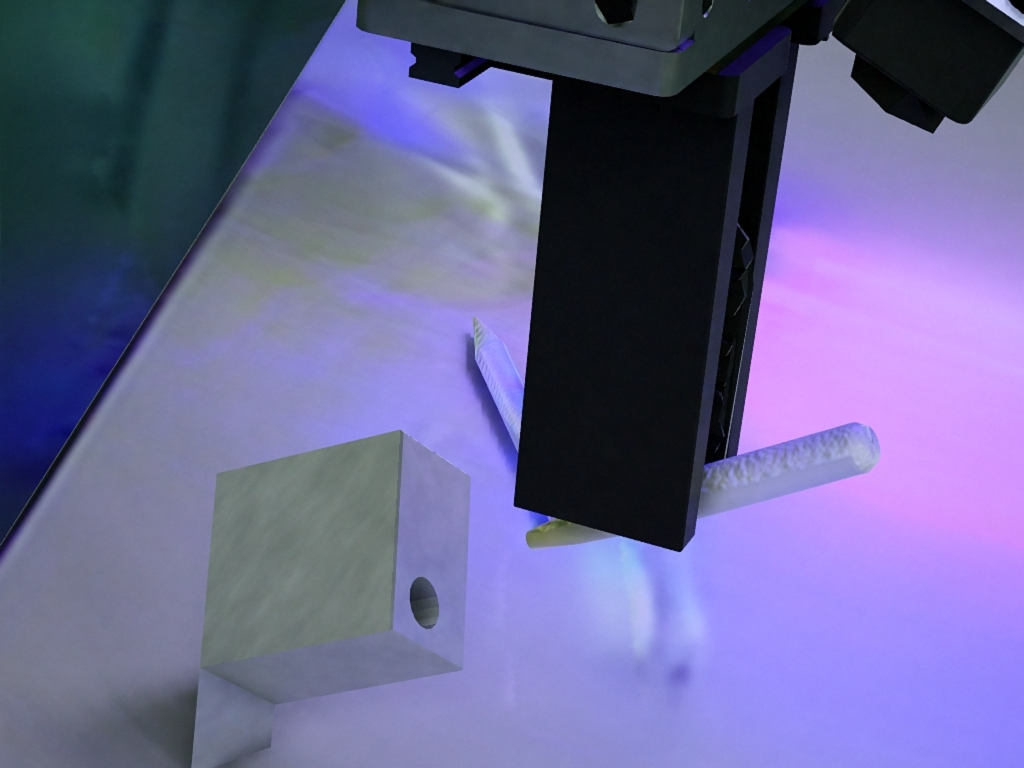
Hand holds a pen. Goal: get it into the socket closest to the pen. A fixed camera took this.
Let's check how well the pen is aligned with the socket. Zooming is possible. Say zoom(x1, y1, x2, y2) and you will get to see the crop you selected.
zoom(280, 390, 640, 750)
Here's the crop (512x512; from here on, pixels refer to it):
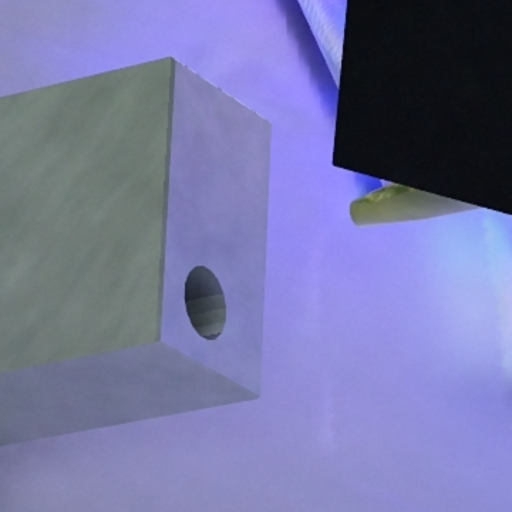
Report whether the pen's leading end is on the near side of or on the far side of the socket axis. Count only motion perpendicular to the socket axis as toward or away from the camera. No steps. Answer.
near side
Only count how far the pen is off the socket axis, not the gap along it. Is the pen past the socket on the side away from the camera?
No
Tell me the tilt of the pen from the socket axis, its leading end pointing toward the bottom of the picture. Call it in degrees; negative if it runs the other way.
3
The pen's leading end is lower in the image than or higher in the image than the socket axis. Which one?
higher
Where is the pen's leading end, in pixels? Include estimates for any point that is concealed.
(353, 214)
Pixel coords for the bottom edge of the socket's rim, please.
(212, 340)
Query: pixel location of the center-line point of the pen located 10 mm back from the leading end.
(425, 194)
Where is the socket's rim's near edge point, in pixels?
(185, 307)
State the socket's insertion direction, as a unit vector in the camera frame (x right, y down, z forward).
[-0.85, 0.21, 0.49]
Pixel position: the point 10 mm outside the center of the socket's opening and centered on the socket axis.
(275, 288)
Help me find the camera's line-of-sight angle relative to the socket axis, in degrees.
58°
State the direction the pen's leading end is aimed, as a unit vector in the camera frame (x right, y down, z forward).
[-0.83, 0.26, 0.49]
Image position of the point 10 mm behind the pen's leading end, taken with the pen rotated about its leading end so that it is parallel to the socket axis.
(427, 199)
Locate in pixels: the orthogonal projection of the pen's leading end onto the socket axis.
(376, 268)
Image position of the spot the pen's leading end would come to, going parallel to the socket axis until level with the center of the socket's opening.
(182, 250)
